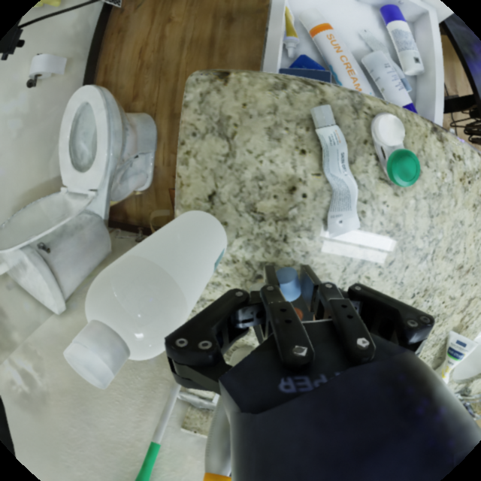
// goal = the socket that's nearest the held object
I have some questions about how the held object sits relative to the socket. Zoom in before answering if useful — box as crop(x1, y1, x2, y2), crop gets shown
crop(240, 230, 350, 340)
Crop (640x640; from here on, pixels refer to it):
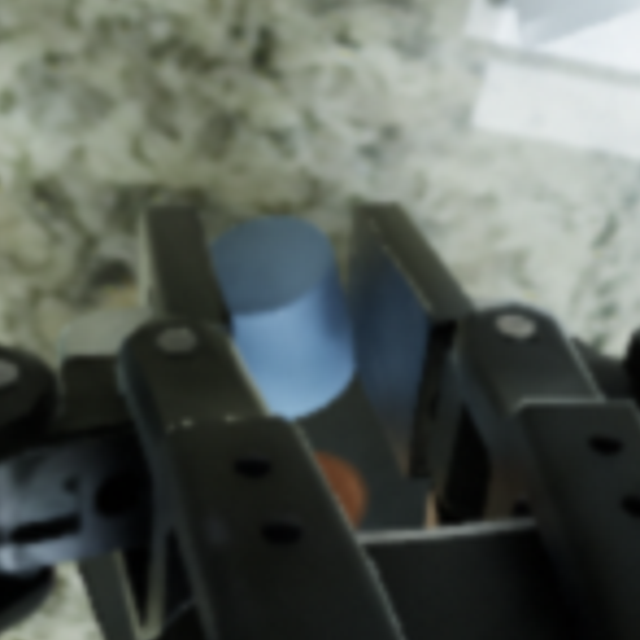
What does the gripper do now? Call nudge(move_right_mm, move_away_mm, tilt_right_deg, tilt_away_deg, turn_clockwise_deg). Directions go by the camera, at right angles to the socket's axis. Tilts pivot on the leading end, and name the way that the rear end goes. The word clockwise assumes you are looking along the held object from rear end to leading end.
nudge(-4.5, -10.3, 2, 9, 0)
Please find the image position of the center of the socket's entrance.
[285, 507]
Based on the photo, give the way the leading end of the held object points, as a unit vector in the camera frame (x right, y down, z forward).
[0.32, 0.83, 0.46]
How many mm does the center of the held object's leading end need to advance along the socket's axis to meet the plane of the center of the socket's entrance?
17.1 mm
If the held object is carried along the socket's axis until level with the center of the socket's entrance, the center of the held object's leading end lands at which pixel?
[305, 455]
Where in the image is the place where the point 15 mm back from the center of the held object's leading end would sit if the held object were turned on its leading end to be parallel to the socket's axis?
[267, 278]
